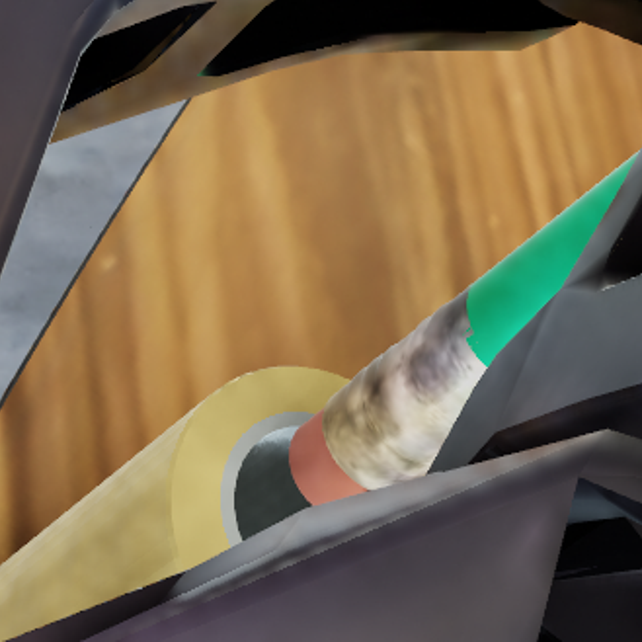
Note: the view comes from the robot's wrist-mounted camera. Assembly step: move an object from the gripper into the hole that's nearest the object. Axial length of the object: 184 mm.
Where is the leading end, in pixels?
(327, 474)

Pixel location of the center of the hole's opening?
(315, 516)

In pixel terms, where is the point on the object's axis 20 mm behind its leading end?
(466, 363)

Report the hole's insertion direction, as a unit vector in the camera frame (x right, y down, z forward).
[-0.53, 0.51, 0.68]

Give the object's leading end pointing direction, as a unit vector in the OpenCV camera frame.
[-0.60, 0.57, 0.56]

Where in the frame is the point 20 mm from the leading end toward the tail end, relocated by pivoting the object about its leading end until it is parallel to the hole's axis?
(449, 388)

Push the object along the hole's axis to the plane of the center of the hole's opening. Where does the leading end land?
(320, 478)

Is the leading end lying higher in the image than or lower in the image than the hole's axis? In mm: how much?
2.3 mm higher

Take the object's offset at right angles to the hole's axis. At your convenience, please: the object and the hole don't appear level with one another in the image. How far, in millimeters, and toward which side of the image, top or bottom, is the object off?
Toward the top, 2.3 mm

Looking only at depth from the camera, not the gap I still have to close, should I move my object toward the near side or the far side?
Toward the near side.

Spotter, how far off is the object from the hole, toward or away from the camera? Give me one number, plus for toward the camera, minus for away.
-2.4 mm

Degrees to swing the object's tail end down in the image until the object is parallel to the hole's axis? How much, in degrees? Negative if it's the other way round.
+2

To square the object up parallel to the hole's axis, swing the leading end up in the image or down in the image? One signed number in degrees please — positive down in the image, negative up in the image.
-2

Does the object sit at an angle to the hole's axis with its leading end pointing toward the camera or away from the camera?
toward

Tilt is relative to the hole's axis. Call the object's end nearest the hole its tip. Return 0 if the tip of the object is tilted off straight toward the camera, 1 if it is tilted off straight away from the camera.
0
